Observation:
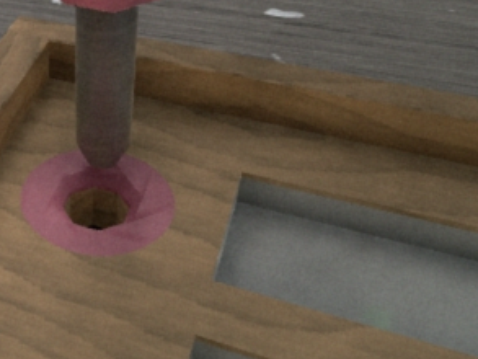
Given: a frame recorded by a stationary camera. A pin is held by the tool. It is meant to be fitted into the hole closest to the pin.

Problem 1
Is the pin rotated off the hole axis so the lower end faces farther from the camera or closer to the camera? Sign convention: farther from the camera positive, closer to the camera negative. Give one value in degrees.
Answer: 5
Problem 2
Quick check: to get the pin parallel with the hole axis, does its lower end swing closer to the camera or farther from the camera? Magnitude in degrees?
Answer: 5° closer
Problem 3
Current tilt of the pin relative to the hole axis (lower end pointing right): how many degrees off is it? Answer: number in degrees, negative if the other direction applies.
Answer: 0
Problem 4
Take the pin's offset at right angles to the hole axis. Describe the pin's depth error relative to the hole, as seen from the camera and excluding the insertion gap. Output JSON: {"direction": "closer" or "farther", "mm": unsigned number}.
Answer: {"direction": "farther", "mm": 6.9}
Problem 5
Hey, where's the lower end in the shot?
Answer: [102, 157]
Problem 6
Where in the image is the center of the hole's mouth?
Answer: [96, 198]
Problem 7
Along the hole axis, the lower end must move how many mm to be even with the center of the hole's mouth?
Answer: 1.8 mm
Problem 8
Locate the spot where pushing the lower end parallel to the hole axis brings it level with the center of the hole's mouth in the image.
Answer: [102, 166]
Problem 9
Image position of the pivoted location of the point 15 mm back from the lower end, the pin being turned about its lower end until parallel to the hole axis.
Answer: [105, 75]
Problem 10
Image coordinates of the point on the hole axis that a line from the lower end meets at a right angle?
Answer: [96, 189]
